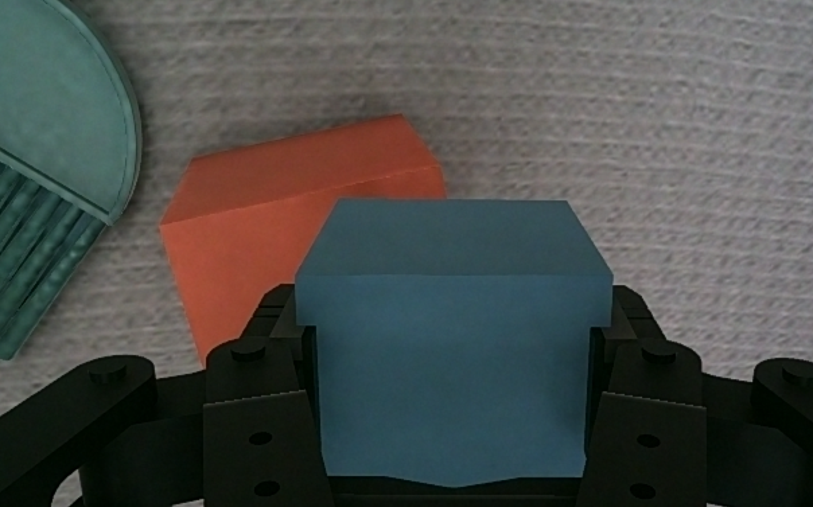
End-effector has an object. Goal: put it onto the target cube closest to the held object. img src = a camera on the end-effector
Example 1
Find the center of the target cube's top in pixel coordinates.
(332, 320)

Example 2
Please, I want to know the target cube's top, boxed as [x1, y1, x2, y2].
[156, 163, 483, 465]

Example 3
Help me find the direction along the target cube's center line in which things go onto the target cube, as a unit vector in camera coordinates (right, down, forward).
[-0.19, -0.31, 0.93]

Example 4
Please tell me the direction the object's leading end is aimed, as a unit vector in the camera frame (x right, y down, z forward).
[0.01, -0.26, 0.96]

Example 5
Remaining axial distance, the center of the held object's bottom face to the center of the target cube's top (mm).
27.2 mm

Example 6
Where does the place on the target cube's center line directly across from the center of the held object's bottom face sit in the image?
(339, 370)

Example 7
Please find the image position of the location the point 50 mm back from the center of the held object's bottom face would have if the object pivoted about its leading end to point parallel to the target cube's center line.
(510, 427)

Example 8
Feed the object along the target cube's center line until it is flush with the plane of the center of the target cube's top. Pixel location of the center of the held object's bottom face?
(431, 264)

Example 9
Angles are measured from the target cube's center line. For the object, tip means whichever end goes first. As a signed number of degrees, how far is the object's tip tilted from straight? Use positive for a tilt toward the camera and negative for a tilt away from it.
-6°

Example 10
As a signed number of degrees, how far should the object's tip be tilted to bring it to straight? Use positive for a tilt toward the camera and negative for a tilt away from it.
+6°

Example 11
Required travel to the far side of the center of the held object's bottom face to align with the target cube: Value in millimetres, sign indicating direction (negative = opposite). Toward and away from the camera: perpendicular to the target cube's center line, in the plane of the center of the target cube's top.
7.0

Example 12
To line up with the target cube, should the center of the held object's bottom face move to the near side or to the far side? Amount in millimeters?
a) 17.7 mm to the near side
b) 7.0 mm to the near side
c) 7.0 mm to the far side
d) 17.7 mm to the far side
c

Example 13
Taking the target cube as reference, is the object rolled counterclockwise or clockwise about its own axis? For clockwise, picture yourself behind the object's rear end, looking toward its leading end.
clockwise

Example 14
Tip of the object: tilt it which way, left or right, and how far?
10° to the left

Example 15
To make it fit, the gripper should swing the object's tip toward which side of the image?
Left

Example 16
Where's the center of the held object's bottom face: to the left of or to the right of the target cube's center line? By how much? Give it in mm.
right, 28.2 mm

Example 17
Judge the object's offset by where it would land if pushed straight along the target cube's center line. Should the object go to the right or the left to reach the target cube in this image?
The left

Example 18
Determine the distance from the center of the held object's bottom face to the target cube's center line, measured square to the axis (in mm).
29.1 mm
